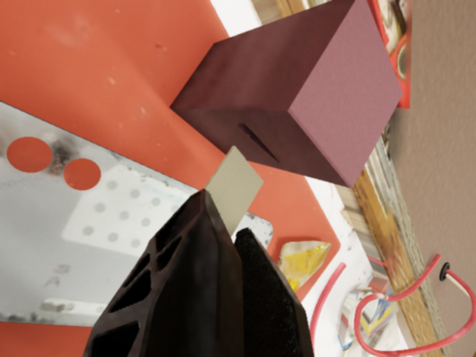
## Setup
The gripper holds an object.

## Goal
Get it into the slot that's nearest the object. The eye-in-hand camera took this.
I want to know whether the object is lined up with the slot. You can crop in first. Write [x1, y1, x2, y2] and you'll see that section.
[170, 70, 340, 240]
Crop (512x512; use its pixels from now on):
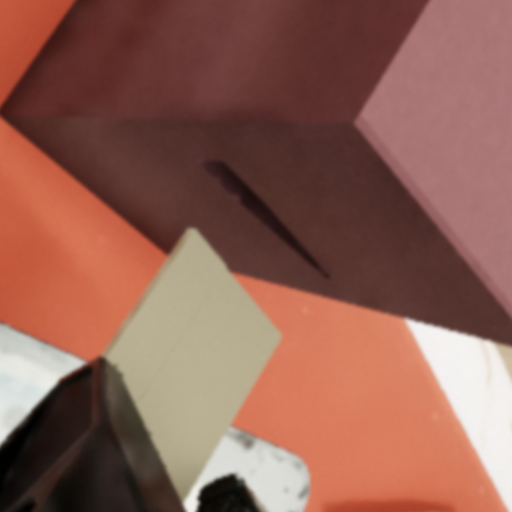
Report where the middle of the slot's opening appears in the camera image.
(272, 223)
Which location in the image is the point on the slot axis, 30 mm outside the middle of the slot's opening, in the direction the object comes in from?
(132, 448)
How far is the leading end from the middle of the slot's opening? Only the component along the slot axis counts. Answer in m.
0.008 m
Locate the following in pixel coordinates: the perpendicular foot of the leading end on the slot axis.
(237, 279)
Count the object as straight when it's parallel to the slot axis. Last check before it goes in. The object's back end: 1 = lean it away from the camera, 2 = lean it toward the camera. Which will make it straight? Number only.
1
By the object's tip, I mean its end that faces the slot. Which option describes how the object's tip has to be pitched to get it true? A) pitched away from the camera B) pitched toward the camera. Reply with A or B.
B
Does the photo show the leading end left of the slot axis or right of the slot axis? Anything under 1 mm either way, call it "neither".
neither
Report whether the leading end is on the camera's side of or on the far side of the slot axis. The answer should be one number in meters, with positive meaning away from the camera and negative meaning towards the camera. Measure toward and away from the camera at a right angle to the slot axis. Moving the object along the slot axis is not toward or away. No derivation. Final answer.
+0.002
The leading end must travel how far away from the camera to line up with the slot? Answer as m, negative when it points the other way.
-0.002
